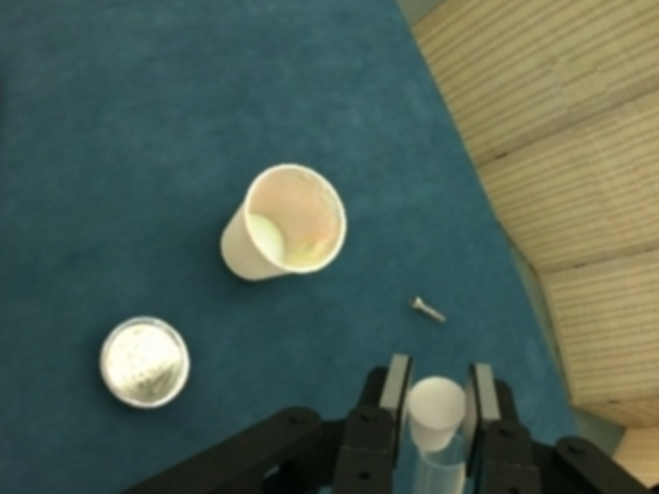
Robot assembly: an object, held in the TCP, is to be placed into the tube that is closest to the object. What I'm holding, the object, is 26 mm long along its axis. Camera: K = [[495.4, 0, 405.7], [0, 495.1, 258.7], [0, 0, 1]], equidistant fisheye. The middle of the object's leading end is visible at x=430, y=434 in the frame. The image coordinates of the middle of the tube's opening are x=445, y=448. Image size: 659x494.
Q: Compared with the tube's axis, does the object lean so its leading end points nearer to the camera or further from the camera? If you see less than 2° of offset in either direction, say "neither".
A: further
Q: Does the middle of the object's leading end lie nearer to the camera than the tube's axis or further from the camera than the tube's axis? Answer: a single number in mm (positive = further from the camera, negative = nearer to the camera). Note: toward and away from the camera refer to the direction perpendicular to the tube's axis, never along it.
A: 0
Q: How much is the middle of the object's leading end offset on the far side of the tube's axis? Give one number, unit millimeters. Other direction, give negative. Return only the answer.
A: 0
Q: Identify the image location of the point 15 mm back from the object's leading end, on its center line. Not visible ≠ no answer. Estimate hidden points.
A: x=434, y=416
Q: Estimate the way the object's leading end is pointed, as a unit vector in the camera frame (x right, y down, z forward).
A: [-0.05, 0.72, 0.69]
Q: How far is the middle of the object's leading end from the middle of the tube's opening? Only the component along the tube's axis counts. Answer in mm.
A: 6 mm
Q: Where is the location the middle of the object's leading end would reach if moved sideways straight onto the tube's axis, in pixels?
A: x=447, y=437
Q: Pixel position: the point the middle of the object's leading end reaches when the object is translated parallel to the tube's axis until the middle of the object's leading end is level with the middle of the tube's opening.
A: x=429, y=446
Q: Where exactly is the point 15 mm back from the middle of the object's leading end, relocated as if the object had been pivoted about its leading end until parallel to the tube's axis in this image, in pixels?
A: x=435, y=405
